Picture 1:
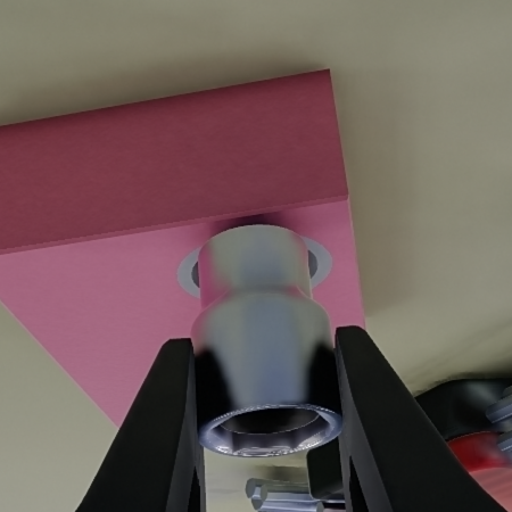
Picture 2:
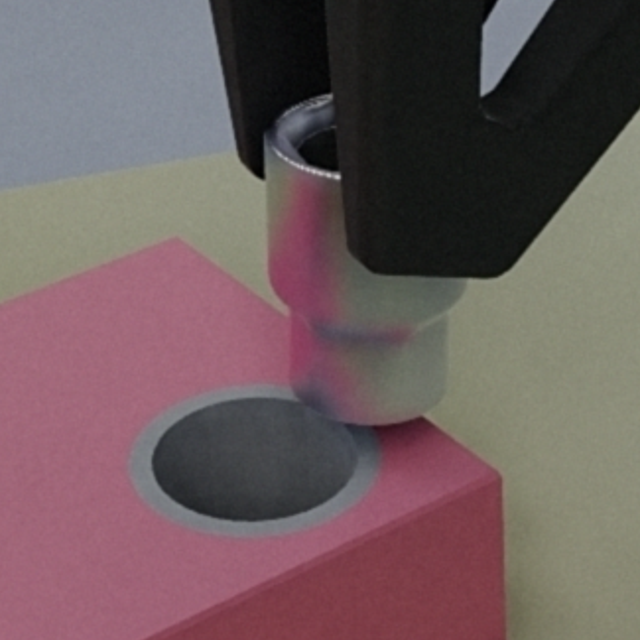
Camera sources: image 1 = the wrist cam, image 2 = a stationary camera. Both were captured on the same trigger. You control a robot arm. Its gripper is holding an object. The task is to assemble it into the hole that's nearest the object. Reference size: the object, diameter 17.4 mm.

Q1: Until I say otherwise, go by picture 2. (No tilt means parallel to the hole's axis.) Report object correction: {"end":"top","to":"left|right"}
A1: {"end":"top","to":"left"}
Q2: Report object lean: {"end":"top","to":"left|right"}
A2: {"end":"top","to":"right"}
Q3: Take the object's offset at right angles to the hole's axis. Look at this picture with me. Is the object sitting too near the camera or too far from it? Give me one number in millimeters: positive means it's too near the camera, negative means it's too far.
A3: -5.5 mm
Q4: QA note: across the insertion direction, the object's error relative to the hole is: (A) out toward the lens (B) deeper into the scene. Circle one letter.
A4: B
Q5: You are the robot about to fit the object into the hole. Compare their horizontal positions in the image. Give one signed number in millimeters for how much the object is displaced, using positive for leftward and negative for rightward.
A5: -10.5 mm
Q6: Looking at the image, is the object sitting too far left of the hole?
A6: No
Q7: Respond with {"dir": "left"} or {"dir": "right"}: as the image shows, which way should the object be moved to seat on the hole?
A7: {"dir": "left"}
